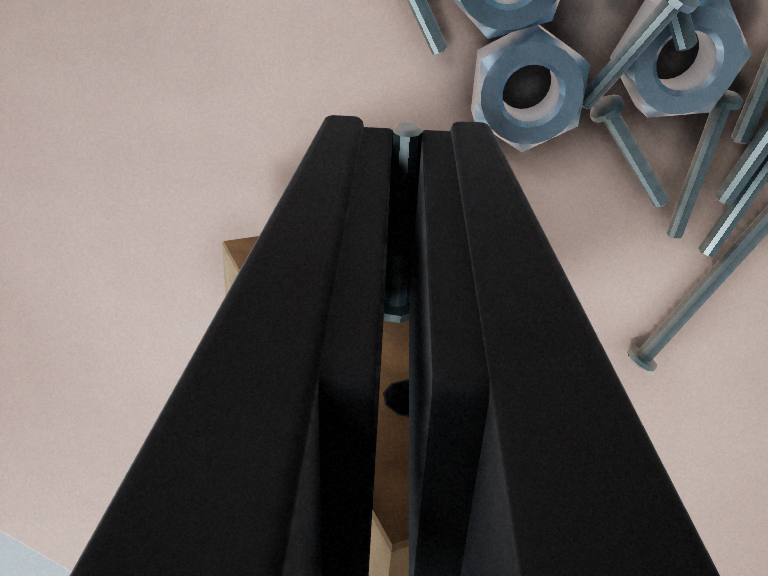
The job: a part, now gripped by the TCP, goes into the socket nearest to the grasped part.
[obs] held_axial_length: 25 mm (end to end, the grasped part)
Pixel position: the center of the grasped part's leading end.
[396, 314]

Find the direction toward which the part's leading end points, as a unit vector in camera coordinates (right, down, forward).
[-0.03, 0.77, 0.63]

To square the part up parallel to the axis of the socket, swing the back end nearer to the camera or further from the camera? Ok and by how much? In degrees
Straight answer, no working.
further, 8 degrees

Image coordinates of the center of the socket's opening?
[411, 398]

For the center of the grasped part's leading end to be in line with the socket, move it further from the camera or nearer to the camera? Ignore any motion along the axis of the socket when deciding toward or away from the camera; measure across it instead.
nearer

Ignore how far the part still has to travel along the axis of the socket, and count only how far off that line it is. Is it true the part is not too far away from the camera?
No

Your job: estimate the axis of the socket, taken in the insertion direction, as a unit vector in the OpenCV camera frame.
[-0.07, 0.85, 0.52]

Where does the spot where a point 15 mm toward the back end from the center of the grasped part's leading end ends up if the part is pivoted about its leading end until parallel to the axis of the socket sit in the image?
[407, 201]

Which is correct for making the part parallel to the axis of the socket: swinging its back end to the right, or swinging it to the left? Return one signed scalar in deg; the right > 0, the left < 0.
1

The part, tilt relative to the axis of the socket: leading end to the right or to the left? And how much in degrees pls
right, 1 degree

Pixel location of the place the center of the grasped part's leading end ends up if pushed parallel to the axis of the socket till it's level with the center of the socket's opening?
[388, 388]

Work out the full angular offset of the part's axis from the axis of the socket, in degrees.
8 degrees
